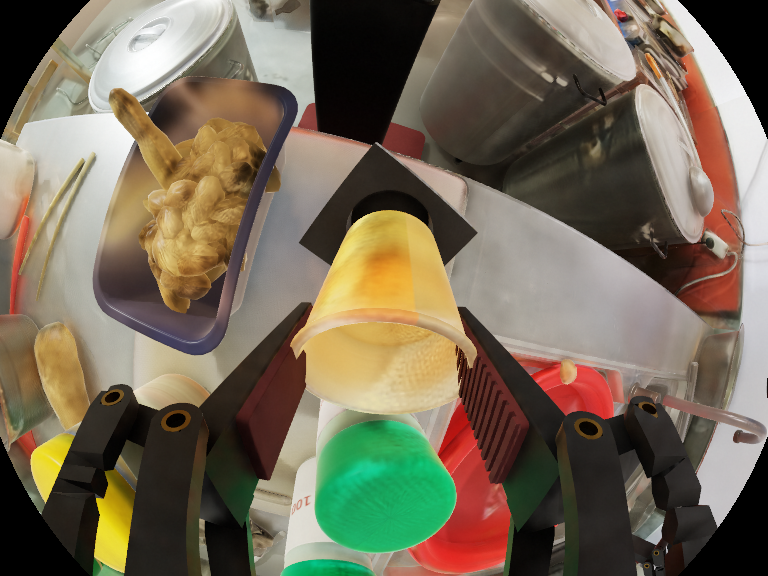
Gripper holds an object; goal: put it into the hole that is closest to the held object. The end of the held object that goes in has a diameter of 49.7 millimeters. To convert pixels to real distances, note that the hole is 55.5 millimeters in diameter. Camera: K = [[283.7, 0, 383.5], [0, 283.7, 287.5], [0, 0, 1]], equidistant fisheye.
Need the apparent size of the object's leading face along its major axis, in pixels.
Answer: 91
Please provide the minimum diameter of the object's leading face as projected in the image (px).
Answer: 75
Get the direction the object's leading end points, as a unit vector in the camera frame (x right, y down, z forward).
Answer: [0.05, -0.67, 0.74]
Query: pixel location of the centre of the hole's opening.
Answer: [389, 233]
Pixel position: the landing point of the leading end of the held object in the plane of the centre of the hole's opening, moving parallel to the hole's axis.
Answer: [390, 225]
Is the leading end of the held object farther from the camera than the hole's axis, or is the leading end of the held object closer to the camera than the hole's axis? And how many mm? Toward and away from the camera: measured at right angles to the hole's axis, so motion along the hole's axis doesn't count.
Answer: 5 mm closer
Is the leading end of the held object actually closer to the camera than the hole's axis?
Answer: yes
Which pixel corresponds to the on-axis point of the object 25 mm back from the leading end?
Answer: [387, 283]
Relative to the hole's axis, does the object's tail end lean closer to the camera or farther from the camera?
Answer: farther
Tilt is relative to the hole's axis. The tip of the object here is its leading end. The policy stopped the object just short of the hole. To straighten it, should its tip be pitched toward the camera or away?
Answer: Its tip should be pitched away from the camera.
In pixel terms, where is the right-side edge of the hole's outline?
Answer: [433, 234]
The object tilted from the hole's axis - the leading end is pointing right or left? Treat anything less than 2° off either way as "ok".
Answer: ok
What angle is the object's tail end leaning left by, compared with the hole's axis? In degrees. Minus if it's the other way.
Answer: 1
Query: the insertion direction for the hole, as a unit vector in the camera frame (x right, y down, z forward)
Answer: [0.03, -0.50, 0.86]
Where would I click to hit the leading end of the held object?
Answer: [389, 250]
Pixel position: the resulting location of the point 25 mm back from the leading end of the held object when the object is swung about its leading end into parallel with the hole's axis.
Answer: [389, 272]
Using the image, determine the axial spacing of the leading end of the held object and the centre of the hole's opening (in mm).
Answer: 40
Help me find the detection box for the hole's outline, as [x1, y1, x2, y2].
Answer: [346, 190, 433, 272]
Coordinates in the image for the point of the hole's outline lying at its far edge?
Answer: [388, 272]
